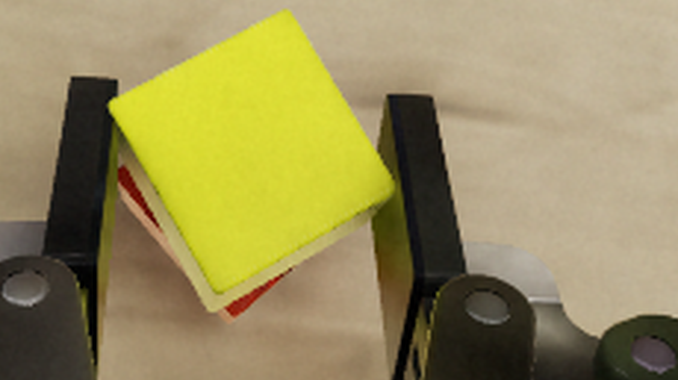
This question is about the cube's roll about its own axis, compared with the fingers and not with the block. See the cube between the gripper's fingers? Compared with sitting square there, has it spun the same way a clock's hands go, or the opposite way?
It has spun the opposite way to a clock's hands, by 32°.
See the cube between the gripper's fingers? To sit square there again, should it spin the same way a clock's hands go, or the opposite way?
It should spin the same way as a clock's hands, by 32°.
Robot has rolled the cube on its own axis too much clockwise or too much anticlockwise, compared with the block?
clockwise
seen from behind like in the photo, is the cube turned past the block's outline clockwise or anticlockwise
clockwise
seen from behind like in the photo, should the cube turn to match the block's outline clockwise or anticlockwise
anticlockwise
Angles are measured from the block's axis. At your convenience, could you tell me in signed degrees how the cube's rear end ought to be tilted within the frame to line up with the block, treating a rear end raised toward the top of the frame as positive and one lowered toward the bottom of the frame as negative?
-2°
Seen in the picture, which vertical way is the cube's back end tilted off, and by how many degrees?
Up, 2°
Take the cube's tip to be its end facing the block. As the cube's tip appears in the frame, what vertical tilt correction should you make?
Tip tilted up
